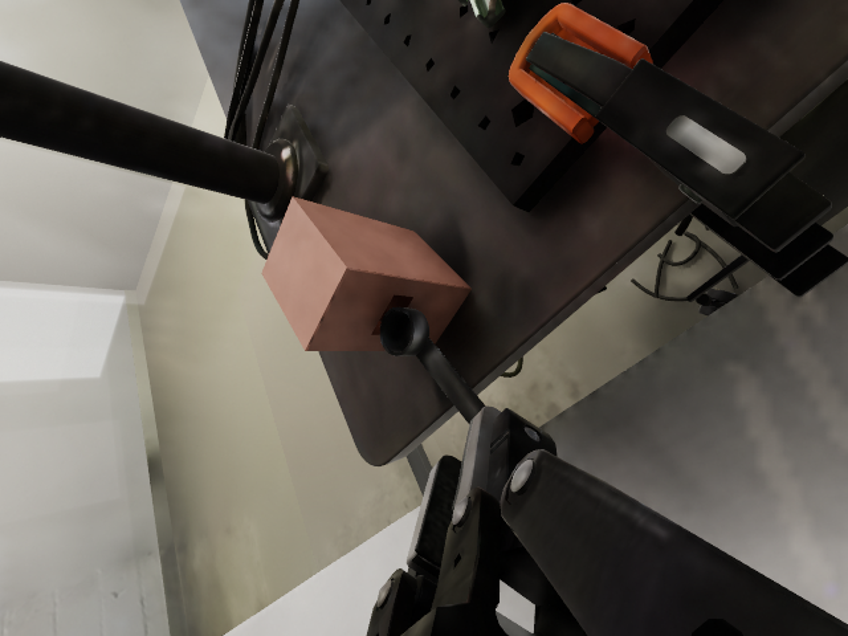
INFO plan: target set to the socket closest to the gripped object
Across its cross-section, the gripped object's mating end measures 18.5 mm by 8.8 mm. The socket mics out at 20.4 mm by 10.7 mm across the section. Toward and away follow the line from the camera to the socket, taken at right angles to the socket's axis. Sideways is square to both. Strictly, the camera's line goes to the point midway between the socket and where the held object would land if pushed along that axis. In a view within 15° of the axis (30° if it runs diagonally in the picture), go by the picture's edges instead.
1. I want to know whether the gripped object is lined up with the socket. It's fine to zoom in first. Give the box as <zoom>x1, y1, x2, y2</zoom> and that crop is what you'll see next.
<zoom>340, 260, 550, 470</zoom>
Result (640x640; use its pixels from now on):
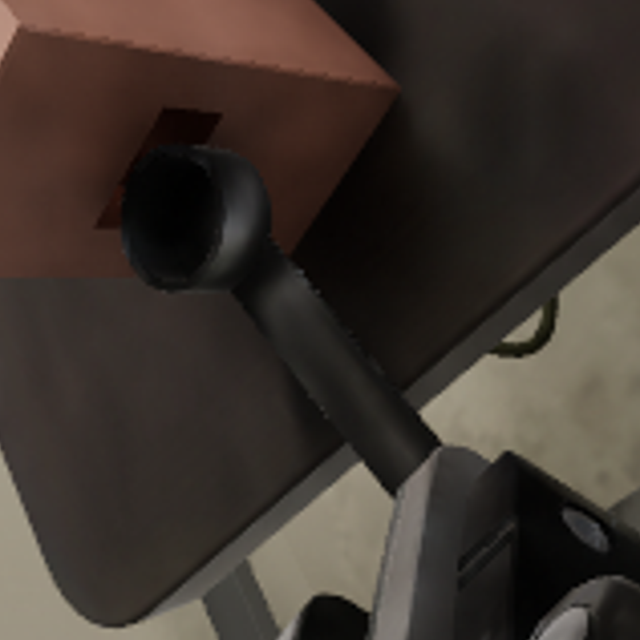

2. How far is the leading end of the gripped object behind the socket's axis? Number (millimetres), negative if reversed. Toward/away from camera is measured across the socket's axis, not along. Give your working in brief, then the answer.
Leading end at (156, 172), socket at (158, 170)
Gap along the axis ≈ 1.3 mm
Pushed straight in, it lands at (151, 166)
Its miss has a component of 8.0 px toward the viewer
Scale that way ≈ 4.54 px/mm
Offset = 8.0 / 4.54 = 1.8 mm
So: -1.8

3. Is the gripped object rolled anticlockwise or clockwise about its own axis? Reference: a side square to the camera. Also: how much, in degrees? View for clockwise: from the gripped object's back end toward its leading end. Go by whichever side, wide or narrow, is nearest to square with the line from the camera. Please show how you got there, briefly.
Across its leading end, its midline runs from (138, 201) to (175, 142)
Square to the camera, that would run from (127, 196) to (186, 148)
So it's rolled about 30° anticlockwise
So: Anticlockwise, 30°

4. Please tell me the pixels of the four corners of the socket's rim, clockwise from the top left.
(164, 106), (224, 113), (153, 229), (93, 227)

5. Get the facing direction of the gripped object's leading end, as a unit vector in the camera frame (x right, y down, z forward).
[-0.55, -0.63, 0.56]

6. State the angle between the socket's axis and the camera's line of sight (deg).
54°

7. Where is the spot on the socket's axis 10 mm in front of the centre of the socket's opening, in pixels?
(197, 220)

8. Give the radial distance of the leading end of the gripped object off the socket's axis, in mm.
1.8 mm
